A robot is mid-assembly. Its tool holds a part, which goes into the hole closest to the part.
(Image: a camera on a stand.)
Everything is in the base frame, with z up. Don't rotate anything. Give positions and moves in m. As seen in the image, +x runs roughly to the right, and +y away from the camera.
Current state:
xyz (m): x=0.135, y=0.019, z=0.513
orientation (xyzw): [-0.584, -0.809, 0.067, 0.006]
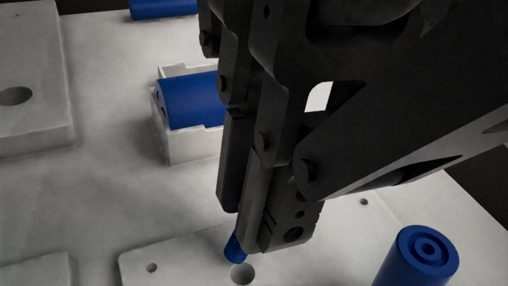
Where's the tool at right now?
x=0.135, y=0.019, z=0.513
